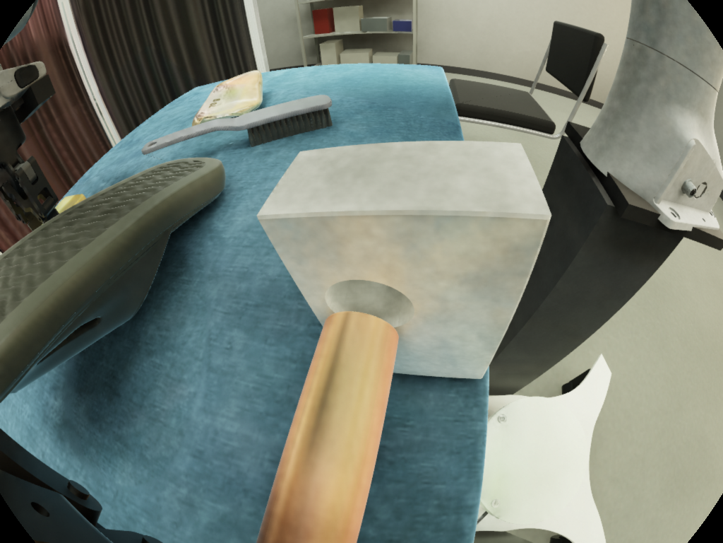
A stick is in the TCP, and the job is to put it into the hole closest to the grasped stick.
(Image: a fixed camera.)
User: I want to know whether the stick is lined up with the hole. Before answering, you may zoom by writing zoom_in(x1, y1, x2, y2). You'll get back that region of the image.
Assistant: zoom_in(160, 153, 550, 543)
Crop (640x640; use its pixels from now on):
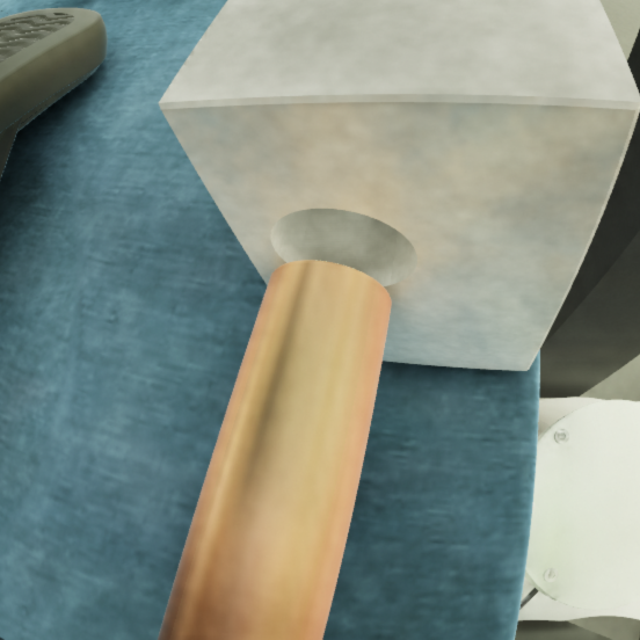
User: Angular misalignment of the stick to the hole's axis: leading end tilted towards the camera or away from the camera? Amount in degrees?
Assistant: Away, 2 degrees
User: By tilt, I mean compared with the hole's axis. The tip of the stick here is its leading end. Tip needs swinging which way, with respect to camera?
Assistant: Toward the camera.
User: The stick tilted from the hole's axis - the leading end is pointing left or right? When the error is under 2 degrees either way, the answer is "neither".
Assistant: neither
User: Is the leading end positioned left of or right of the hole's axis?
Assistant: Left
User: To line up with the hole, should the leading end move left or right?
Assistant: Right
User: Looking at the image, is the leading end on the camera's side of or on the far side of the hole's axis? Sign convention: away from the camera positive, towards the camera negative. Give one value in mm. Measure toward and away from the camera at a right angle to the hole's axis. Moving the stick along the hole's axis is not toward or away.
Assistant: +14.8
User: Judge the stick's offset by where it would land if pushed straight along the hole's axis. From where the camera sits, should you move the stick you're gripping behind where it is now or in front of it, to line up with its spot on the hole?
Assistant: In front
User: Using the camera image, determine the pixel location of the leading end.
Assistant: [330, 291]
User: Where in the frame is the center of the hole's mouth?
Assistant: [342, 253]
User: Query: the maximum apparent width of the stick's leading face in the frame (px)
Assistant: 124 px
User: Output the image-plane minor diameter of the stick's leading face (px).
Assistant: 56 px
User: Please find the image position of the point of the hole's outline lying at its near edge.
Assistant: [352, 211]
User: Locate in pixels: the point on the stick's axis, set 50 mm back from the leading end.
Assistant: [264, 548]
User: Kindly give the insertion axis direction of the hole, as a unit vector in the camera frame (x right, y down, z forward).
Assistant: [0.20, -0.78, 0.59]
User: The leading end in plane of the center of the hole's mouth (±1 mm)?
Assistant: Yes
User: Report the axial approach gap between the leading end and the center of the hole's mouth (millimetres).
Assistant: 0.8 mm
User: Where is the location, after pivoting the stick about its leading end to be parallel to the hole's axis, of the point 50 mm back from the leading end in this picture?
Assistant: [270, 548]
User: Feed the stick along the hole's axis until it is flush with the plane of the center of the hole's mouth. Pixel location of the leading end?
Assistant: [331, 288]
